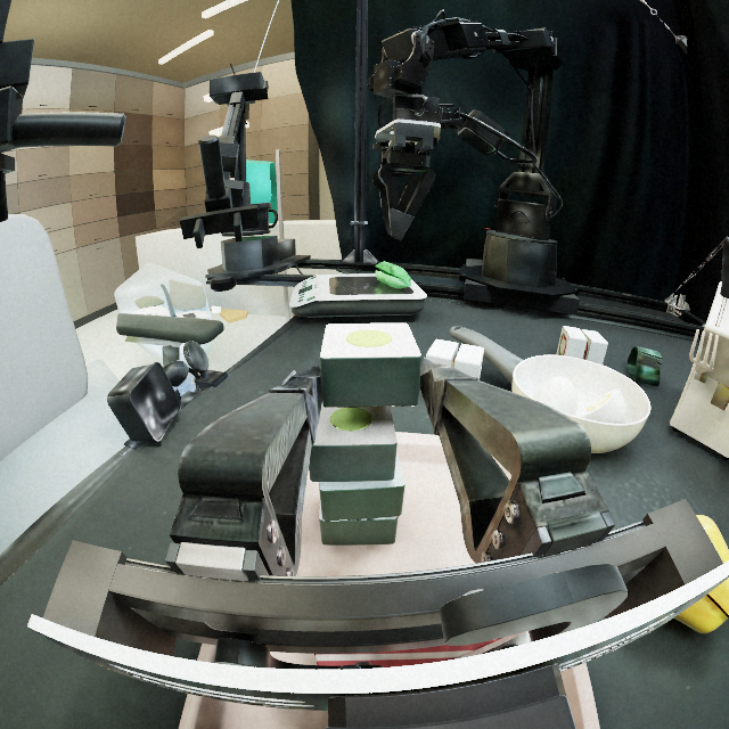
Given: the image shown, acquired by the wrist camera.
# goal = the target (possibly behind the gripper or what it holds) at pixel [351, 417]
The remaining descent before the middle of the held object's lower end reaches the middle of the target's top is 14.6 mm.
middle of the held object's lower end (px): (368, 384)
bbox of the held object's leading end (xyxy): [322, 365, 418, 408]
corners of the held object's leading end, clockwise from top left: (328, 366), (405, 365), (418, 406), (322, 408)
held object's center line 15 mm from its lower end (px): (368, 352)
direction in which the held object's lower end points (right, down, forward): [0.00, 0.90, 0.43]
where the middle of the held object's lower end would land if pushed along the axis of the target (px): (368, 413)
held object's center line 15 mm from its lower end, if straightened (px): (369, 352)
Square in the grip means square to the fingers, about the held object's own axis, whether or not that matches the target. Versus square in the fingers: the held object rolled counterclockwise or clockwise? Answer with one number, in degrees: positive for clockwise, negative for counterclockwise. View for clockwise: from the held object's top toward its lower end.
1
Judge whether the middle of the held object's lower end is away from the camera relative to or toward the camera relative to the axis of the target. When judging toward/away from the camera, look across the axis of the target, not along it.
away
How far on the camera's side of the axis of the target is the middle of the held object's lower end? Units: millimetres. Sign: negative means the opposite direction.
-3.5
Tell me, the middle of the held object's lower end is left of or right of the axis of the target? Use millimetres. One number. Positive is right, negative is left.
7.6
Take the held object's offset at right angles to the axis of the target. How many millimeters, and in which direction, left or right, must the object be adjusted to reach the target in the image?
7.6 mm, left
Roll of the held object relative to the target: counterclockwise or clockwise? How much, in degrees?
clockwise, 1°
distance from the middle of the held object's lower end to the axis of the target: 8.4 mm
